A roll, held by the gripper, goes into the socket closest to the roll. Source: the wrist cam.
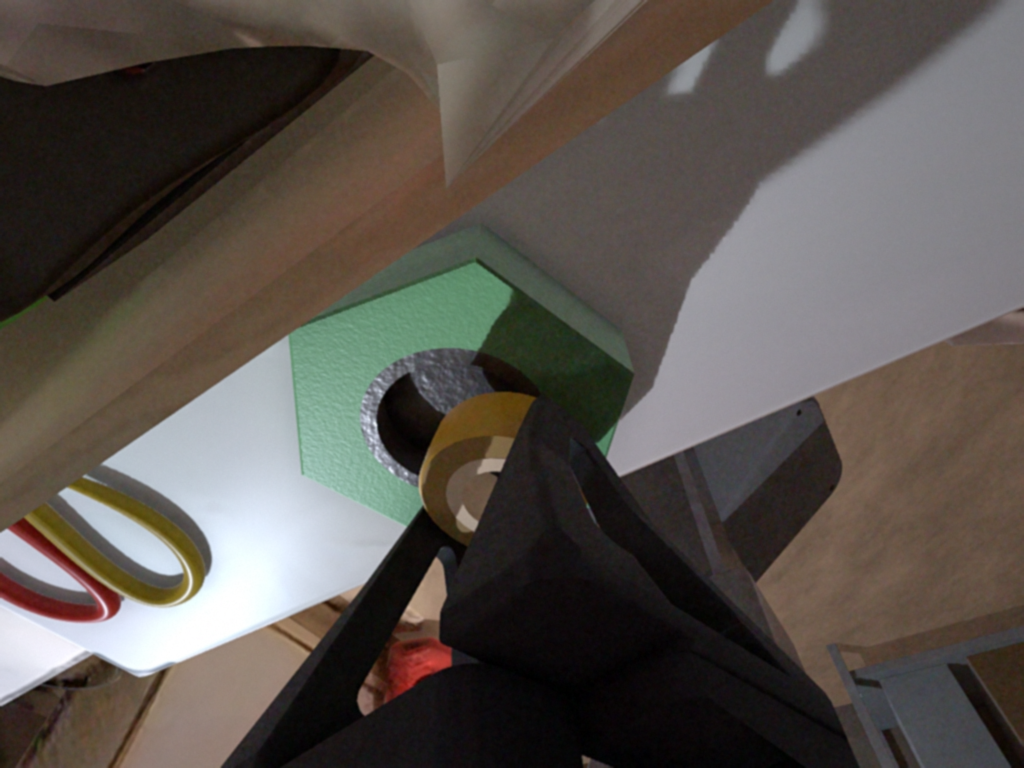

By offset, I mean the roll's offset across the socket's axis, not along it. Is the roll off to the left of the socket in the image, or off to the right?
It's off to the right.
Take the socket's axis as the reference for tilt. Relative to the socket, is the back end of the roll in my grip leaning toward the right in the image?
No
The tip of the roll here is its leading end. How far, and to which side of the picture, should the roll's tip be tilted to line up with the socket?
8° to the left
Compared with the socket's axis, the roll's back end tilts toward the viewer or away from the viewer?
Toward
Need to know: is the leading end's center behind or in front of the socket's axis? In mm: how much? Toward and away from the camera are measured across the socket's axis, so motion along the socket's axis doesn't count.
Behind, 2.6 mm
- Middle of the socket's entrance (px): [455, 429]
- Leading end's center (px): [511, 453]
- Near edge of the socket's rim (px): [458, 362]
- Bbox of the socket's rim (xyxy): [376, 362, 535, 485]
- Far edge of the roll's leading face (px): [504, 508]
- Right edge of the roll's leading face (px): [588, 466]
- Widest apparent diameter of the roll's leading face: 155 px
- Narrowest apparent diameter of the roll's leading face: 118 px
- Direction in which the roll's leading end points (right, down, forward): [0.14, -0.54, 0.83]
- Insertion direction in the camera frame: [0.01, -0.58, 0.82]
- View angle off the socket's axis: 40 degrees
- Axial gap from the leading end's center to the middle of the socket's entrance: 5.7 mm
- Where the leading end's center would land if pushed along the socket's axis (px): [511, 440]
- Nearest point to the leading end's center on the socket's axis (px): [453, 442]
